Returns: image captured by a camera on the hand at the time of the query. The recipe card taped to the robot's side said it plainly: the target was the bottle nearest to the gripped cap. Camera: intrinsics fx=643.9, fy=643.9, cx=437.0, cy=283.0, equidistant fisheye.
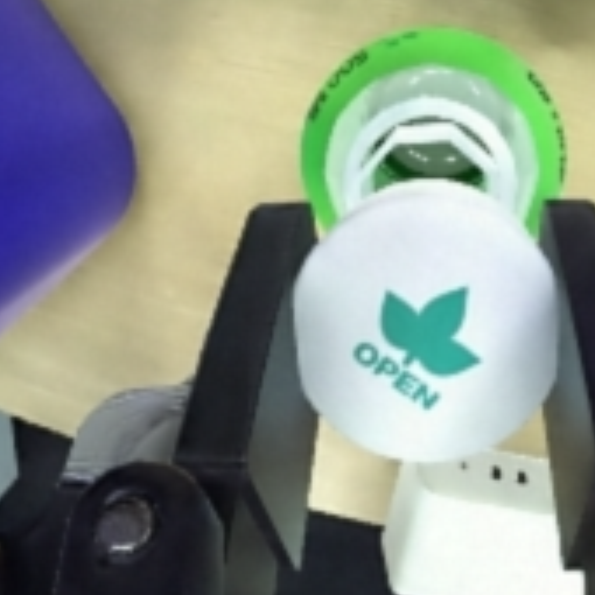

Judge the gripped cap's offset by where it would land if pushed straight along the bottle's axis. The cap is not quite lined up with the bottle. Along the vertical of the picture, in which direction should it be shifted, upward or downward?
Upward
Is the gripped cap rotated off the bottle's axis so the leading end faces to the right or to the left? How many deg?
0°
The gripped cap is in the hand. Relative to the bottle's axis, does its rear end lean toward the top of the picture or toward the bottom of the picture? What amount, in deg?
6° up
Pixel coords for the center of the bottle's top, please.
[427, 206]
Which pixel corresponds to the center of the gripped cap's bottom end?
[429, 291]
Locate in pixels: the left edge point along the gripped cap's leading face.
[319, 290]
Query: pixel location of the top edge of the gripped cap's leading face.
[429, 178]
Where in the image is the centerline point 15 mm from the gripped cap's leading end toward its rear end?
[426, 321]
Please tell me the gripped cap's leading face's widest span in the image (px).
221
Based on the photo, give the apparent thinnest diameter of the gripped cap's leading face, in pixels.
215
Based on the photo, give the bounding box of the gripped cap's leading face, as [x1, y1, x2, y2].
[320, 179, 540, 394]
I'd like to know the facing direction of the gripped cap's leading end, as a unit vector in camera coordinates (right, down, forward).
[0.01, -0.21, 0.98]
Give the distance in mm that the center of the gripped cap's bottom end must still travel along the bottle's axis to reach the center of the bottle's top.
Hard to tell when looking along the axis: roughly 15 to 26 mm. A side view would help.
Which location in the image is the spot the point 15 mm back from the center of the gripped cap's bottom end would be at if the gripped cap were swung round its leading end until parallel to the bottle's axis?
[426, 335]
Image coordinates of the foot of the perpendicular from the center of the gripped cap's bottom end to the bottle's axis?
[423, 235]
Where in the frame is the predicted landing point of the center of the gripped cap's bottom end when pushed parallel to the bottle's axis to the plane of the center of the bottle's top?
[432, 253]
